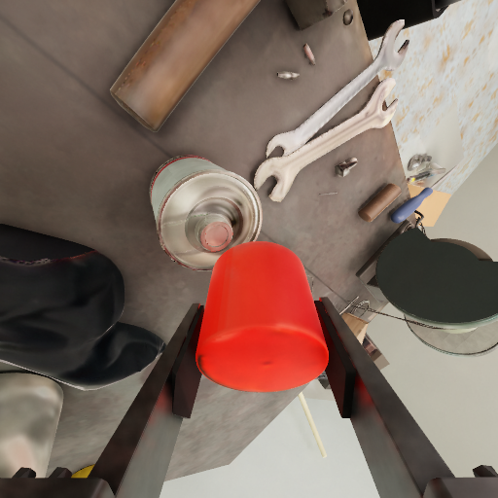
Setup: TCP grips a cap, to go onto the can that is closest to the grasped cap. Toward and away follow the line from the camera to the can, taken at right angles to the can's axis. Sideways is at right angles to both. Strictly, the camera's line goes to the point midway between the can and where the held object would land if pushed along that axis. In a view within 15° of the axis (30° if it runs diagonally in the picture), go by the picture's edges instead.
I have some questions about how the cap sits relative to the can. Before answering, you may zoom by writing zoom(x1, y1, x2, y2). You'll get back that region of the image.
zoom(170, 200, 370, 400)
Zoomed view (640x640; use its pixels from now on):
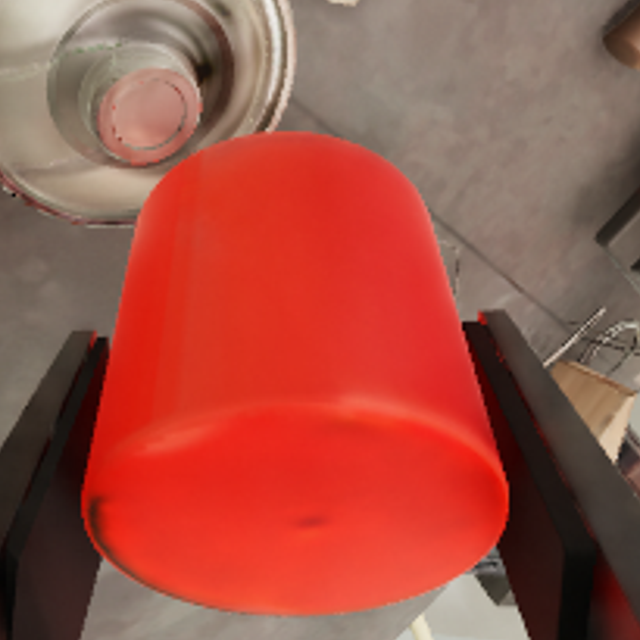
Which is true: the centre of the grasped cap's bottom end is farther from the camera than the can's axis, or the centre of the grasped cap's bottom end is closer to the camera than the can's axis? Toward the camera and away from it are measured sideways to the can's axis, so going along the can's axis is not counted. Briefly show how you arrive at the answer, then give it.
Leading end at (282, 254), can at (149, 116)
Gap along the axis ≈ 23.4 mm
Pushed straight on, it lands at (233, 192)
Its miss has a component of 110.5 px farther from the camera
Scale that way ≈ 3.99 px/mm
Offset = 110.5 / 3.99 = 27.7 mm
So: Farther
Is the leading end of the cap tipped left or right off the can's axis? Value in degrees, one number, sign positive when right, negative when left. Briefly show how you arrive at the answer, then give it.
Leading end at (282, 254)
50 mm back along its center line: (293, 522)
If it were straight, that would be at (454, 471)
The difference has a component of 158.7 px left
At about 7.66 px/mm, that's 158.7 / 7.66 = 20.7 mm
Its rear end leans asin(20.7 / 50) = 24° that way, so its leading end points right
So: 24
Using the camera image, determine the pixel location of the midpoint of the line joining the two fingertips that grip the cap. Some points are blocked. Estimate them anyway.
(289, 387)
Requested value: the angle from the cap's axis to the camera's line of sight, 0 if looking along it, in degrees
44
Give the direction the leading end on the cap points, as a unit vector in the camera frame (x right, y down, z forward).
[0.01, -0.58, 0.81]
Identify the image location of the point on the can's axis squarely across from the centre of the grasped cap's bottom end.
(193, 176)
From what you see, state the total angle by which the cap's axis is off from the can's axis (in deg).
26
